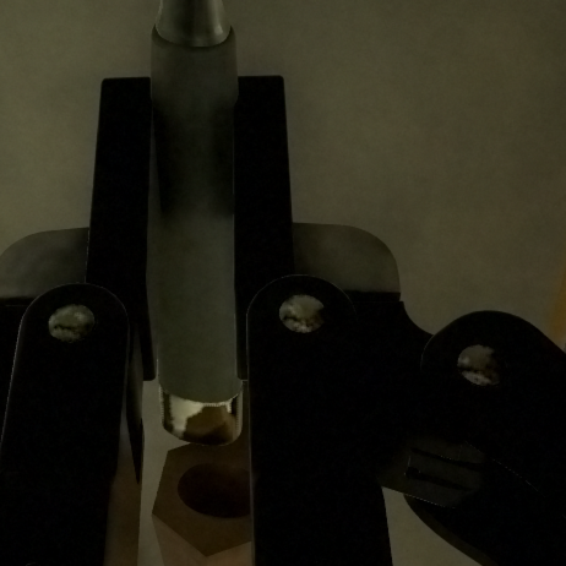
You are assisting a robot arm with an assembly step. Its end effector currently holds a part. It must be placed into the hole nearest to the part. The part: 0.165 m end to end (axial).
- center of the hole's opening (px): (220, 490)
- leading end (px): (200, 425)
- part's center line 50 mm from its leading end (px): (197, 265)
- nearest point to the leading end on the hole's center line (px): (216, 465)
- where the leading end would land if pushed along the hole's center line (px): (205, 450)
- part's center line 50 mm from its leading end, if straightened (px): (172, 258)
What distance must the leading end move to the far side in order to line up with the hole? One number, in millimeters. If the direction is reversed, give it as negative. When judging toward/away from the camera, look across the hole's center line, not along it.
-9.2
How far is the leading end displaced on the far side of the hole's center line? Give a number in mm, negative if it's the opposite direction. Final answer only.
9.2
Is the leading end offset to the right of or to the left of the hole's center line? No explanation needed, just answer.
left
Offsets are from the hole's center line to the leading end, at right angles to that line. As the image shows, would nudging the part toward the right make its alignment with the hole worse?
No
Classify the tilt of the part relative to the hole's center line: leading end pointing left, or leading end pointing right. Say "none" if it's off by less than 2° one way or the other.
left
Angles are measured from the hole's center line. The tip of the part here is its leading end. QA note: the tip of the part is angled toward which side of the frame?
Left
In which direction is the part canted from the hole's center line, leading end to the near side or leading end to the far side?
far side
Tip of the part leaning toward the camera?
No
